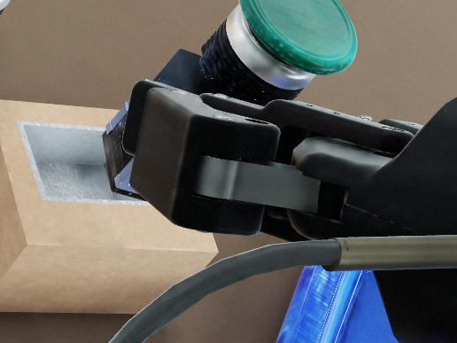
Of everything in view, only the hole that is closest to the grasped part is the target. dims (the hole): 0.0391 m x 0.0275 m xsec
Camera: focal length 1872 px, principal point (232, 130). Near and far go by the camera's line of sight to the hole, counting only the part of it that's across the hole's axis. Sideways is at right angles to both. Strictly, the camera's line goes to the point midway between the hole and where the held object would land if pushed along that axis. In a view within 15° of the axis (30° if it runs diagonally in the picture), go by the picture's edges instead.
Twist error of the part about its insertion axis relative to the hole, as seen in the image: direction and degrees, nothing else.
clockwise 11.4°
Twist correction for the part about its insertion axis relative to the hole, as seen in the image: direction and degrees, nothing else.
counterclockwise 11.4°
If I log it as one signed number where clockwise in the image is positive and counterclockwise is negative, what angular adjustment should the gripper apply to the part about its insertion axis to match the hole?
-11.4°
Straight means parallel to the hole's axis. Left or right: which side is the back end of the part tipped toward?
Right
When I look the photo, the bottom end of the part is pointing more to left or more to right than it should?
left
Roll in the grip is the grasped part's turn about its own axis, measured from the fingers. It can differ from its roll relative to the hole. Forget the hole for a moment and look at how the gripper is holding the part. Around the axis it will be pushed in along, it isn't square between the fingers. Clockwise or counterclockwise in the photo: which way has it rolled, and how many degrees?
clockwise, 12.3 degrees
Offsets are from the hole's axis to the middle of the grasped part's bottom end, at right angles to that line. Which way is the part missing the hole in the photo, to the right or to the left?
It's missing it to the right.
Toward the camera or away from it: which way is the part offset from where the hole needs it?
Toward
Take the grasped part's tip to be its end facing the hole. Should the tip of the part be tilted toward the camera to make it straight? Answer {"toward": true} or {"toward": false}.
{"toward": false}
